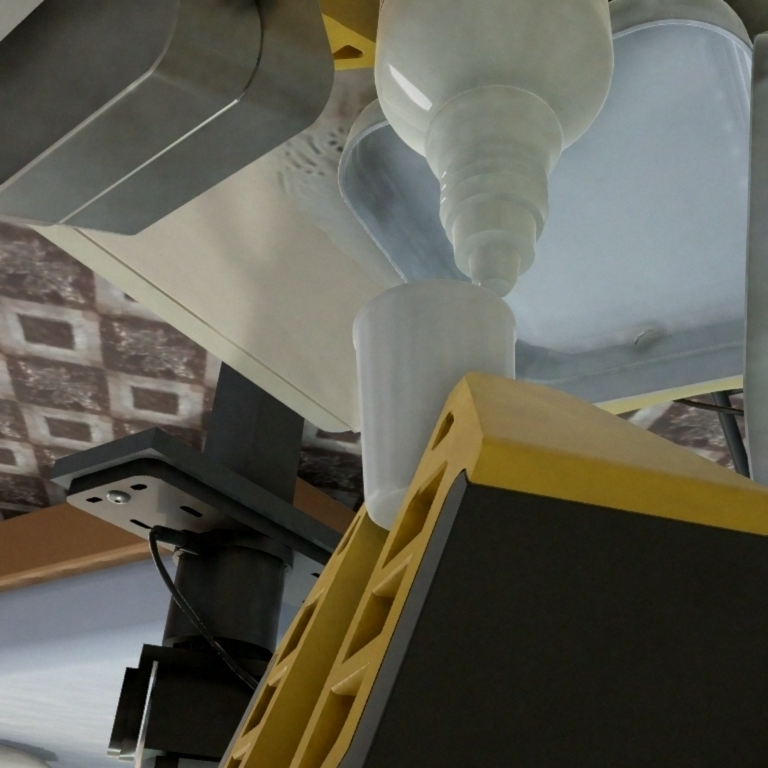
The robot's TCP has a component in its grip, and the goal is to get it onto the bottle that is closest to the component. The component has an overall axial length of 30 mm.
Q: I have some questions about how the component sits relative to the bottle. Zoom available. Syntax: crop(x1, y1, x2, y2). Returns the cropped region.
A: crop(320, 230, 550, 460)
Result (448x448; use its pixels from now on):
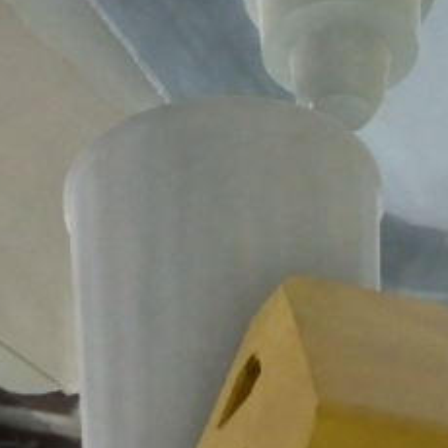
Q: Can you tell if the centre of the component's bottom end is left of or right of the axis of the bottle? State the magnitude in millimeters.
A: Left, 9.0 mm
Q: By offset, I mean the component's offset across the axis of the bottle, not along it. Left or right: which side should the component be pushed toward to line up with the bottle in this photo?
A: right
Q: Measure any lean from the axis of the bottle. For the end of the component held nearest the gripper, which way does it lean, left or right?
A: right
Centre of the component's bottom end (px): (222, 192)
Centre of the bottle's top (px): (340, 114)
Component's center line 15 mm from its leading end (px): (228, 359)
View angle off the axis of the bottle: 52 deg
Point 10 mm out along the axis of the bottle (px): (339, 217)
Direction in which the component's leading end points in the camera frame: [0.00, -0.85, 0.53]
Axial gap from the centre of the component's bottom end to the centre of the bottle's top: 8.1 mm
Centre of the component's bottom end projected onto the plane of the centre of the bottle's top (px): (226, 109)
